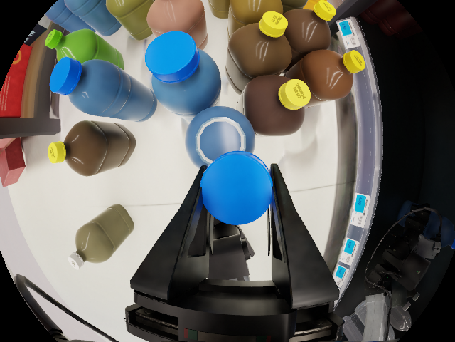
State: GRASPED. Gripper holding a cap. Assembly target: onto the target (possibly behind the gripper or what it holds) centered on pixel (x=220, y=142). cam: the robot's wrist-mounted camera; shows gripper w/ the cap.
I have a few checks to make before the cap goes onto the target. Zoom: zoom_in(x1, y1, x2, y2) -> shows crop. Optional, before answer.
zoom_in(100, 90, 300, 290)
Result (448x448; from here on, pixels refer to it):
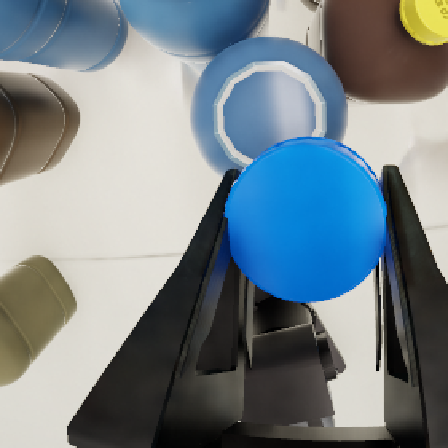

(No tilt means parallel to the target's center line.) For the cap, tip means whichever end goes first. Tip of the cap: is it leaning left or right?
Right.

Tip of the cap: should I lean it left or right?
Left.

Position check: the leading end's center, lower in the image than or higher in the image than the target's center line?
lower
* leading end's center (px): (309, 211)
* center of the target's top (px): (269, 117)
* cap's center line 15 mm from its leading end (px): (305, 224)
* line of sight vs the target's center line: 1.1°
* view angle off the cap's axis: 13.8°
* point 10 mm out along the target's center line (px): (269, 118)
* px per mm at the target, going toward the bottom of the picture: 3.2

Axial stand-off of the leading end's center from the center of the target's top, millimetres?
Hard to tell from nearly end-on: probably 7 to 20 mm. A side view would help.
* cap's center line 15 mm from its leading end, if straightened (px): (316, 226)
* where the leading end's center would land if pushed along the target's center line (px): (305, 200)
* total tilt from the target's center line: 10.8°
